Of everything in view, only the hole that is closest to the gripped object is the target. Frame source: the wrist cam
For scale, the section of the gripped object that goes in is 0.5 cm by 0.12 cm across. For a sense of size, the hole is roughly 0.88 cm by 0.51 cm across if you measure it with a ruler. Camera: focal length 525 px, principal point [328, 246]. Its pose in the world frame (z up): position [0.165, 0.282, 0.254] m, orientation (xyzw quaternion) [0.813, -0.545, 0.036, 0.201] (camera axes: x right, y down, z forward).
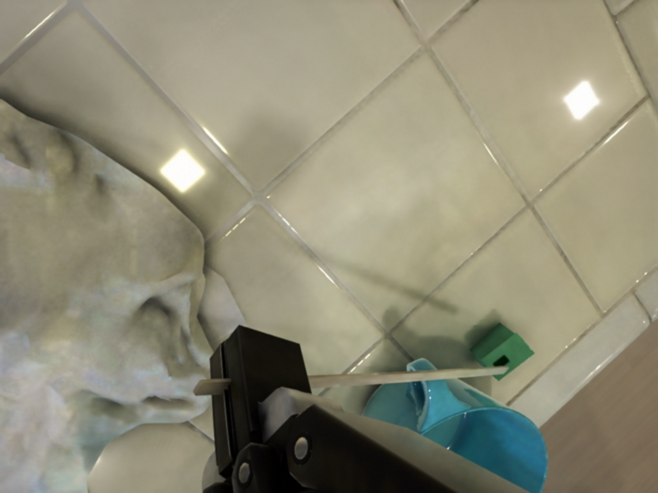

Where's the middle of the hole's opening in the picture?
[501, 362]
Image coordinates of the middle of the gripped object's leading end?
[505, 369]
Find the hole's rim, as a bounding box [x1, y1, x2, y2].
[492, 354, 510, 371]
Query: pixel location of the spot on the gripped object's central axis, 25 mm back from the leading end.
[482, 371]
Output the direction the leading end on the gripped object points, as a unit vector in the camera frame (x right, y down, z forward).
[0.67, 0.15, 0.73]
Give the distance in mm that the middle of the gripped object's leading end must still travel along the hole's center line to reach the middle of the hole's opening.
Can't tell exactly when looking along the axis: probably 12 to 44 mm. A look from the side would help.
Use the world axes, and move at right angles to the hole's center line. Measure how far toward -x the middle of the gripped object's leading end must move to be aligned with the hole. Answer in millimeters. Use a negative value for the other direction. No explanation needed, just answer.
-2.3
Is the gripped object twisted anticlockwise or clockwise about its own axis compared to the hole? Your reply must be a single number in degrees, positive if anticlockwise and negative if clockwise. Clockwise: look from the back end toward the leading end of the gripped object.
9
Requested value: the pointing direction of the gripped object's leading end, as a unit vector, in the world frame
[0.02, -0.90, -0.44]
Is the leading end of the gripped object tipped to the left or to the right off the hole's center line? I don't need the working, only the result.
Right
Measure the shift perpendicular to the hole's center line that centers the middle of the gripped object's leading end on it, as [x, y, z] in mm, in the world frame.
[2.3, 0.9, -1.5]
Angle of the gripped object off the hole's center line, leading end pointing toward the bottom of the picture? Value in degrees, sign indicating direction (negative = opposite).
0
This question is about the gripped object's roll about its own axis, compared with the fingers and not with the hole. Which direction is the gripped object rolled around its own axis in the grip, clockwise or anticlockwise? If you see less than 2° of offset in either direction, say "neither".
Anticlockwise
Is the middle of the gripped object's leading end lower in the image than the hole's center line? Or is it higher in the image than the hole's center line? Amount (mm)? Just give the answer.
Lower, 2.9 mm
